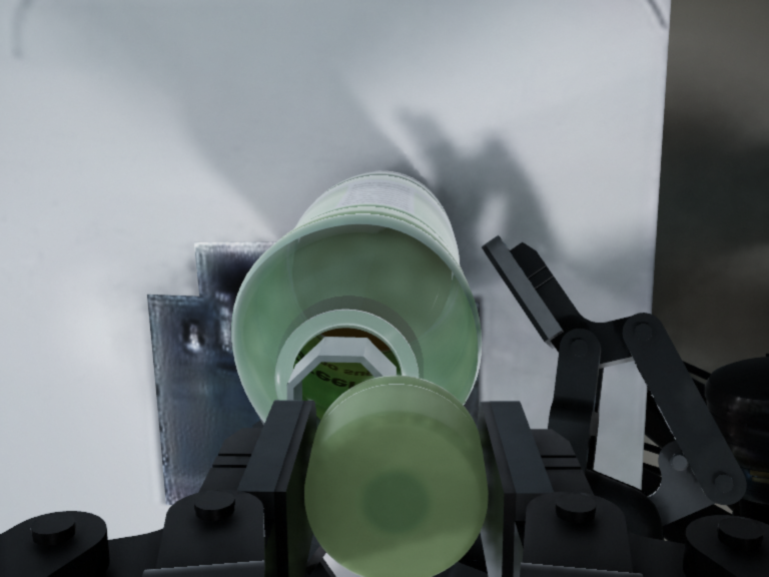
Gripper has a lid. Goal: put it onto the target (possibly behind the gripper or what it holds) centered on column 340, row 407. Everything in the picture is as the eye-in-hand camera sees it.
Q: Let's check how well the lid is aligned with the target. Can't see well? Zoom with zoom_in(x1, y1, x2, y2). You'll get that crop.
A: zoom_in(280, 237, 620, 577)
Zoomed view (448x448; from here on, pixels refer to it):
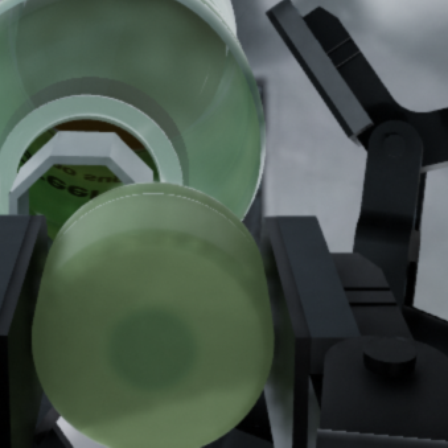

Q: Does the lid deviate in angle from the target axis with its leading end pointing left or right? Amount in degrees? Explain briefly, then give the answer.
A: Leading end at (154, 288)
10 mm back along its center line: (153, 320)
If it were straight, that would be at (152, 319)
The difference has a component of 0.6 px right
At about 8.18 px/mm, that's 0.6 / 8.18 = 0.1 mm
Its rear end leans asin(0.1 / 10) = 1° that way, so its leading end points left
Answer: left, 1 degree

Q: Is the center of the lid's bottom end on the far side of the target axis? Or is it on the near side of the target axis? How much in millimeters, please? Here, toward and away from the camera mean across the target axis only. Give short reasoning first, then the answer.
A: Leading end at (154, 288), target at (79, 224)
Gap along the axis ≈ 31.2 mm
Pushed straight on, it lands at (158, 211)
Its miss has a component of 24.3 px to the near side
Scale that way ≈ 6.1 px/mm
Offset = 24.3 / 6.1 = 4.0 mm
Answer: near side, 4.0 mm
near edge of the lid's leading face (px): (170, 182)
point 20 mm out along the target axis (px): (68, 272)
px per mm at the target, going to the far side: 6.1
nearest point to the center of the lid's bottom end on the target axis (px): (60, 303)
